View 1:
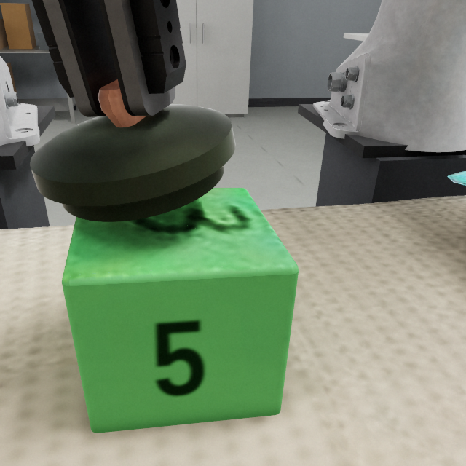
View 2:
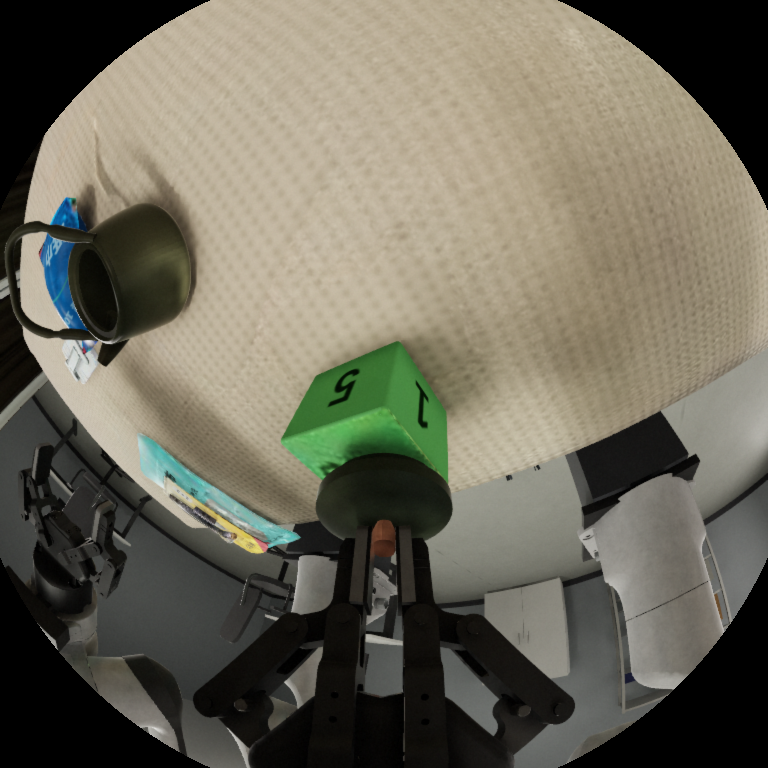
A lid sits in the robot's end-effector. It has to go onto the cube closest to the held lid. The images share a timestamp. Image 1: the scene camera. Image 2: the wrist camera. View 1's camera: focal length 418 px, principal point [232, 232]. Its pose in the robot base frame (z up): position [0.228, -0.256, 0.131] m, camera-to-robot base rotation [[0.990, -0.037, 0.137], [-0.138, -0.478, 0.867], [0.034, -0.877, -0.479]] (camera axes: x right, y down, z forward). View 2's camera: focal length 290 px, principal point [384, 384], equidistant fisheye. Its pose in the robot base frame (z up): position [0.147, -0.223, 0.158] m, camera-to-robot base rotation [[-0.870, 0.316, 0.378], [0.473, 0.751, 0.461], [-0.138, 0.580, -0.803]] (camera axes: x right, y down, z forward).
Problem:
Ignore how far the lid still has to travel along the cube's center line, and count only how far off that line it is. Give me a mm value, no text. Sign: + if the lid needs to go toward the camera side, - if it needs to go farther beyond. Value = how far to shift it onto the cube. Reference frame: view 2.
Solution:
1.4

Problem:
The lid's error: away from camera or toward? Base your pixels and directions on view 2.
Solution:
Away from the camera.

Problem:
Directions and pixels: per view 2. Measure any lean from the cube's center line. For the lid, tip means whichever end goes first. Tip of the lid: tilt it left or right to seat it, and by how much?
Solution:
Right by 6°

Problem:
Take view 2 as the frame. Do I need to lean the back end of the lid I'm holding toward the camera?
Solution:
No.

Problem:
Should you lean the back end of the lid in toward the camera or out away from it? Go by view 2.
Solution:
away

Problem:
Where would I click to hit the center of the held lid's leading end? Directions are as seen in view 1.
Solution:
[144, 178]

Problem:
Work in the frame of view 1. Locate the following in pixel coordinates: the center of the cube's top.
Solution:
[174, 220]

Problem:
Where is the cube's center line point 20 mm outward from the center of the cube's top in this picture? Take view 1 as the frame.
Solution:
[171, 165]

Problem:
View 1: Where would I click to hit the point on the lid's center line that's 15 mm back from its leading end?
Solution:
[133, 137]

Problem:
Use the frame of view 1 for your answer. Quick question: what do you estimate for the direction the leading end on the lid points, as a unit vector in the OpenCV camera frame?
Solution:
[0.13, 0.83, 0.54]

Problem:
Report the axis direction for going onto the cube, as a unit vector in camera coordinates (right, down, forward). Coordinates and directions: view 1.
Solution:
[-0.03, 0.88, 0.48]

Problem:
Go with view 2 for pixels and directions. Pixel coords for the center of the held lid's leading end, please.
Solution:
[384, 493]

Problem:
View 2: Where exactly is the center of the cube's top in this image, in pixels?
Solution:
[363, 468]

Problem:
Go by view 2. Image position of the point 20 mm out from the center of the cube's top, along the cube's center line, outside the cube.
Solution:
[356, 499]

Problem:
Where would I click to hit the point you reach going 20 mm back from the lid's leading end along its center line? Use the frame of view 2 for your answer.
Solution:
[383, 524]

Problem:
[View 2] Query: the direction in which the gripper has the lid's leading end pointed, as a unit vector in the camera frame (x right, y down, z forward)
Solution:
[0.02, -0.48, 0.88]

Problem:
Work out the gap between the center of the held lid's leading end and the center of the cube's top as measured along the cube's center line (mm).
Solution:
12.2

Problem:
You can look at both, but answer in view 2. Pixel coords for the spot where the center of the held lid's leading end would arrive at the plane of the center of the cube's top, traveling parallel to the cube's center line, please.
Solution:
[387, 474]

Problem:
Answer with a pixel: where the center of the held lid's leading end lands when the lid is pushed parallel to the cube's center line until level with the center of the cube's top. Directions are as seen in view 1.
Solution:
[146, 210]

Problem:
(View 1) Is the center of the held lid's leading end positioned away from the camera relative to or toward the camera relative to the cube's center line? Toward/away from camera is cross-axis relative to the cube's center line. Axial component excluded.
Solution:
away

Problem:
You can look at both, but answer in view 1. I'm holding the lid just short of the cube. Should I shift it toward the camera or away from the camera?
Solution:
I should shift it toward the camera.
